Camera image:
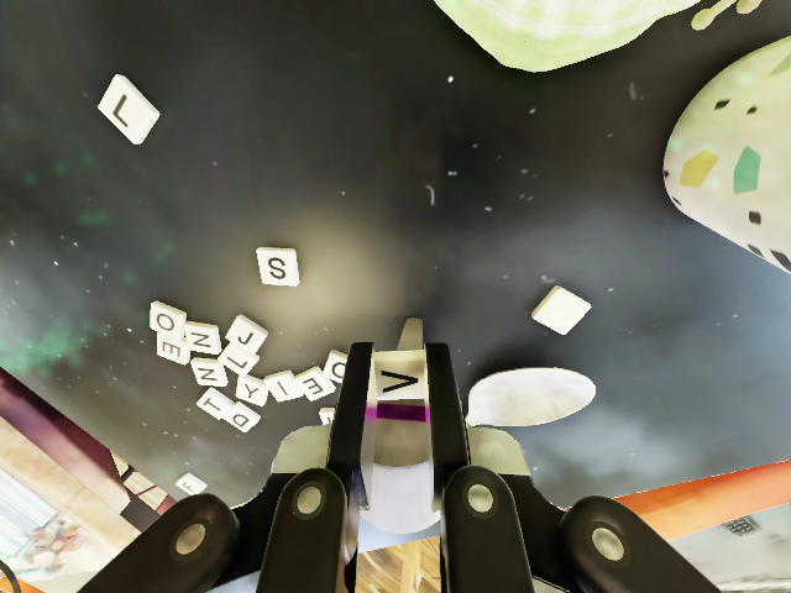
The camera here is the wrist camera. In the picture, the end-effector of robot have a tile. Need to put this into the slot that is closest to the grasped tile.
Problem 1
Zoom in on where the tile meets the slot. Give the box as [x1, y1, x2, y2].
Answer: [340, 320, 470, 450]
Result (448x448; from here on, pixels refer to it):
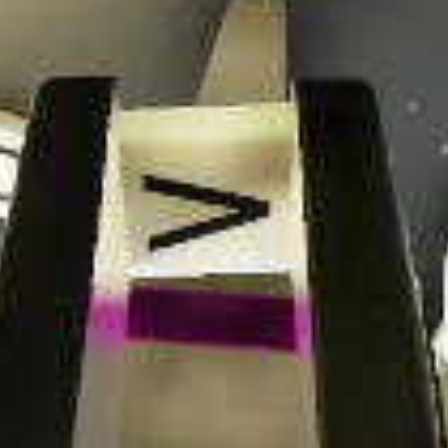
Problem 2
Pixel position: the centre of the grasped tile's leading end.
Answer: [208, 259]
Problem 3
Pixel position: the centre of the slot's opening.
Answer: [204, 317]
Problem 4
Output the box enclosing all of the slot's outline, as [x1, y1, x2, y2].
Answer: [94, 286, 312, 351]
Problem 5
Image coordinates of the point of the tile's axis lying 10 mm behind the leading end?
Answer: [205, 188]
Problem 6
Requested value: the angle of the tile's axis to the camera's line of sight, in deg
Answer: 38
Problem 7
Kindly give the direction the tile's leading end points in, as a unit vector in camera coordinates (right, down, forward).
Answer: [0.03, 0.82, 0.57]
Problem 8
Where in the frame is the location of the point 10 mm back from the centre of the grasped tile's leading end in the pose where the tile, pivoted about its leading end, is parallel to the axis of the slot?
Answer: [205, 177]
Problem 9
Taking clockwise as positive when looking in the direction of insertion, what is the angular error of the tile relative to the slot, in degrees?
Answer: -9°
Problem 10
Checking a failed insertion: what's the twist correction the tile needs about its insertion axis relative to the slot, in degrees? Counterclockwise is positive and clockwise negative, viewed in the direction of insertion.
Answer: -9°
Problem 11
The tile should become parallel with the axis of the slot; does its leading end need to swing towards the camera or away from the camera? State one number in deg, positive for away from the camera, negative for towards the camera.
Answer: -8
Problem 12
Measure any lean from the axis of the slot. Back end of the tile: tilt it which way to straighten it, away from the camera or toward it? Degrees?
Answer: Away from the camera, 8°
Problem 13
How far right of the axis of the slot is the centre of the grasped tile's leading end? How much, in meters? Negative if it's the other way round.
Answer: 0.0006
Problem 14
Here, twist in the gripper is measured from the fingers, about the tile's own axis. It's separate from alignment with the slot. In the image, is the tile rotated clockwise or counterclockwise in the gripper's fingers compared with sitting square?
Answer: counterclockwise
